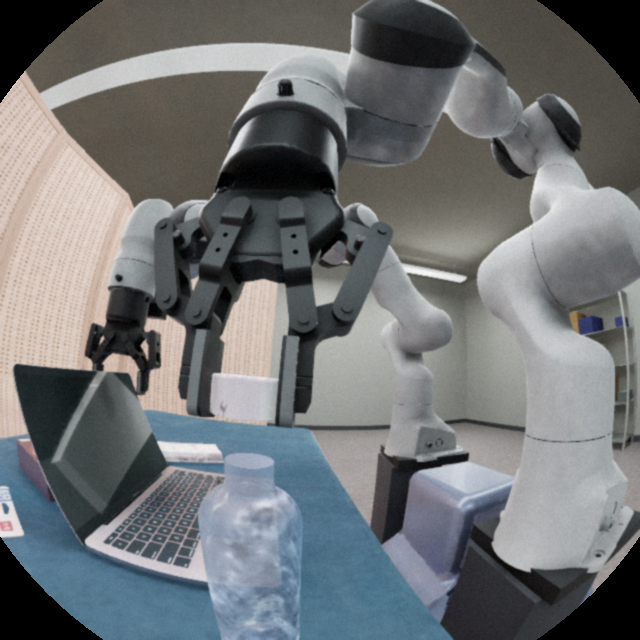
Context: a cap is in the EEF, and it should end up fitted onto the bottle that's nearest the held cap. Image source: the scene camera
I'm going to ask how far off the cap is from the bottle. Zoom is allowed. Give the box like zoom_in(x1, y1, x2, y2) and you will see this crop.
zoom_in(150, 340, 350, 540)
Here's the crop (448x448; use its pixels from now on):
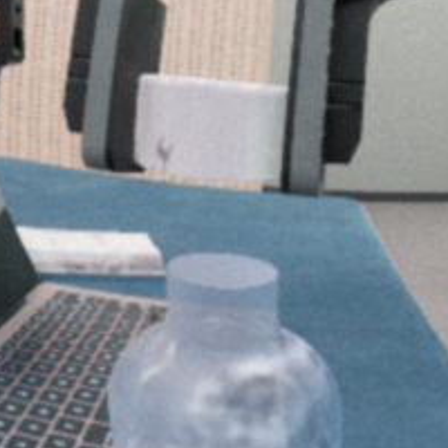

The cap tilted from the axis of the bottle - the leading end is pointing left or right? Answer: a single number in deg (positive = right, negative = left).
0

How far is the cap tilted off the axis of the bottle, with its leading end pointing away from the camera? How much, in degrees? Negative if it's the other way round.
1

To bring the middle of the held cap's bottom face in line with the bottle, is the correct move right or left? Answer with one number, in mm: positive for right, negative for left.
2.8

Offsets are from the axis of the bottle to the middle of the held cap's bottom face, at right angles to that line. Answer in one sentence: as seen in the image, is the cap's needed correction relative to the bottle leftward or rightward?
Its needed correction is rightward.

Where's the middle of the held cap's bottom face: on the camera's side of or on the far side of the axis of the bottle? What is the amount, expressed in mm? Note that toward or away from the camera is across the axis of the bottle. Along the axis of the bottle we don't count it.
Camera's side, 15.4 mm

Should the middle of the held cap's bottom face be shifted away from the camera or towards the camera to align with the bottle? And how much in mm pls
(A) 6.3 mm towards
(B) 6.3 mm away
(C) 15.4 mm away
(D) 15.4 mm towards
C

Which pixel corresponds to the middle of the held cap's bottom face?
x=213, y=166

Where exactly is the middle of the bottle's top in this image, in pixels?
x=222, y=269

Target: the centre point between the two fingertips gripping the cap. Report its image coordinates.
x=209, y=149

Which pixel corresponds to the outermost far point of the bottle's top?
x=222, y=253

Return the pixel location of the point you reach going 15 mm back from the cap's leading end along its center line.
x=217, y=93

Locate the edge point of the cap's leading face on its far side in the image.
x=214, y=154

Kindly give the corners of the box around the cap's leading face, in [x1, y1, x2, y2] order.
[133, 152, 292, 182]

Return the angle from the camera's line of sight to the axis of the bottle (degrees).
71 degrees

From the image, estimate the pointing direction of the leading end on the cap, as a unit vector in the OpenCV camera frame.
[-0.07, 0.98, -0.20]

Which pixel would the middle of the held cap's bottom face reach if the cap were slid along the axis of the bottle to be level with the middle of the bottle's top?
x=209, y=291

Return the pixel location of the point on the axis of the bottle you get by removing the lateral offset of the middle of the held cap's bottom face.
x=226, y=156
